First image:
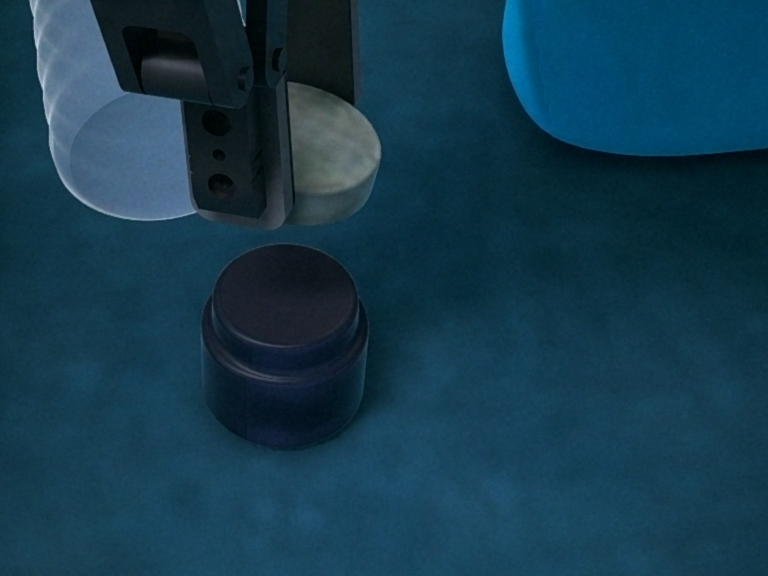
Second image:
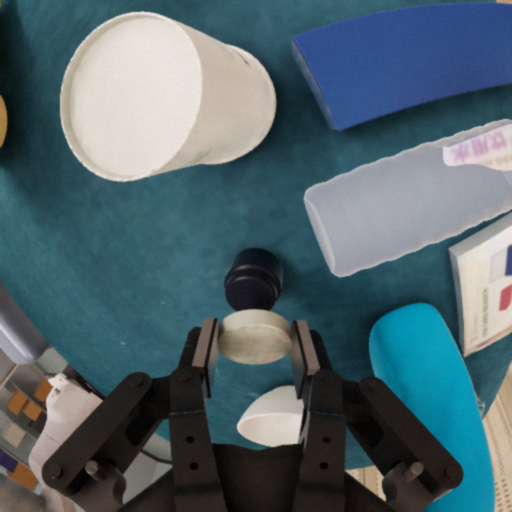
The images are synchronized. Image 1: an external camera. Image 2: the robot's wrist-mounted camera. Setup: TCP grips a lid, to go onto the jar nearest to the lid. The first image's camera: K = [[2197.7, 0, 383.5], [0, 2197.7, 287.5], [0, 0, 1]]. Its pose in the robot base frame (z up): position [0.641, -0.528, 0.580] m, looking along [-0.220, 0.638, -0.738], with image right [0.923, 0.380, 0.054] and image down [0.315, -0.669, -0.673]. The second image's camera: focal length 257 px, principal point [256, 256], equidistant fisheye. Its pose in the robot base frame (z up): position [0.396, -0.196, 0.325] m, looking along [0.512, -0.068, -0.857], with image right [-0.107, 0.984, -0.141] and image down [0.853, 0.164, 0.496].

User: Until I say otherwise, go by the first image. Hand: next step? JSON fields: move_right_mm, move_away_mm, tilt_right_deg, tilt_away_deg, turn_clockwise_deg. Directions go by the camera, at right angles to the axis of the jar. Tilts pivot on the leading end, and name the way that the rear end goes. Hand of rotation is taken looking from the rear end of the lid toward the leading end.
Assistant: {"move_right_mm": 0.8, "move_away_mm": -8.5, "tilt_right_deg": -10, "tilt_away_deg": -6, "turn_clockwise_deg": 0}
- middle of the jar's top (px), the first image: [285, 293]
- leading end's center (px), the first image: [286, 169]
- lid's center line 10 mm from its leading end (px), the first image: [294, 135]
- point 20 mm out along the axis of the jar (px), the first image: [287, 234]
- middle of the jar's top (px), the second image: [249, 298]
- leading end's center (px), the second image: [254, 331]
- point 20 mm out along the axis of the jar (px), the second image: [244, 318]
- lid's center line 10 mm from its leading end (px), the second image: [254, 347]
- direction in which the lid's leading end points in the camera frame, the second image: [-0.01, -0.61, 0.79]
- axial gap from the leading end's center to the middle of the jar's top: 33 mm
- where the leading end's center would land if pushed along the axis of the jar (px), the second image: [261, 295]
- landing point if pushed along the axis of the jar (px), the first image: [283, 266]
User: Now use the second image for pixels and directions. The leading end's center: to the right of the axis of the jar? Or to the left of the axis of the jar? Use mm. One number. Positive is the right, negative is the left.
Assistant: 7
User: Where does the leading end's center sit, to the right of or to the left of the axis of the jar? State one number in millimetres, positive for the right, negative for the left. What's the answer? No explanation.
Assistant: 7
